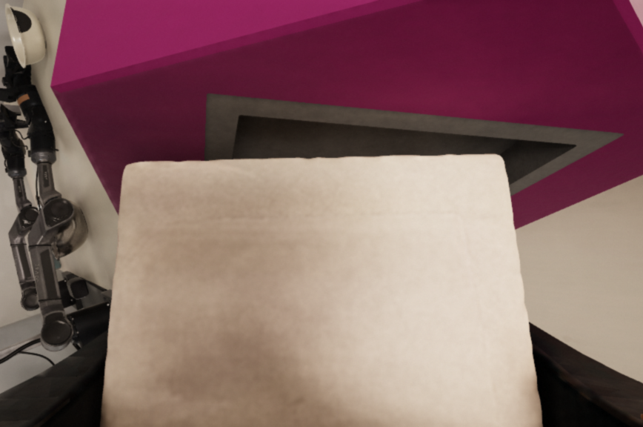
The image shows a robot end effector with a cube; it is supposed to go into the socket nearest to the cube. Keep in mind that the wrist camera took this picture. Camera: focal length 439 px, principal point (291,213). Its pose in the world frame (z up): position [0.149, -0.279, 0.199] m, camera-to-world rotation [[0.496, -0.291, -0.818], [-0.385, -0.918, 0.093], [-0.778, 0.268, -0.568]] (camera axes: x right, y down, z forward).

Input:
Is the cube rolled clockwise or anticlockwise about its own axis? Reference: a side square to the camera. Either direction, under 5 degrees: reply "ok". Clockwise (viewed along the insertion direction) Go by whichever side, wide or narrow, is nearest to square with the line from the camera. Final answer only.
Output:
ok
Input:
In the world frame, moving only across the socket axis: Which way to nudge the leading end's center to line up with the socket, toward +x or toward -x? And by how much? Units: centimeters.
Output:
+x, 0.6 cm
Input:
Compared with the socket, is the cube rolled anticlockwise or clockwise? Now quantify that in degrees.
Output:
anticlockwise, 12 degrees
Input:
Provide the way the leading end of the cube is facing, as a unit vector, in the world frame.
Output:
[0.07, 0.92, -0.39]
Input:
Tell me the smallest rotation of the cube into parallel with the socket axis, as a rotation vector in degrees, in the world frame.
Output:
[-2, 2, 3]
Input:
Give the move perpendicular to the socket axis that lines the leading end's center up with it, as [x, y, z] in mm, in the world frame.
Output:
[5.7, -6.4, -13.7]
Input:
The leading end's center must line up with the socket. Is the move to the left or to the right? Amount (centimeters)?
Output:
right, 1.6 cm
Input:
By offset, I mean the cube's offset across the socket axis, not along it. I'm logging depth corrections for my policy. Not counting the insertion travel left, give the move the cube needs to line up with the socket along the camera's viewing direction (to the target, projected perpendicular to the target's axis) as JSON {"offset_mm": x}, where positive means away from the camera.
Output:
{"offset_mm": 4}
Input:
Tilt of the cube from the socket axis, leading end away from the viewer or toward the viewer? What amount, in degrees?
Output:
toward, 4 degrees
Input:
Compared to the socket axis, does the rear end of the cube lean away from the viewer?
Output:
yes
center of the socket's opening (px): (360,196)
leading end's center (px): (308,207)
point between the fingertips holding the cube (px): (314,323)
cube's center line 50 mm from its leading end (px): (314,386)
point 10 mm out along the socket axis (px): (362,227)
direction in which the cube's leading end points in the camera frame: [-0.02, -0.97, 0.25]
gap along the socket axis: 0.4 cm
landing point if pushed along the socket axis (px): (308,194)
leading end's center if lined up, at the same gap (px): (361,208)
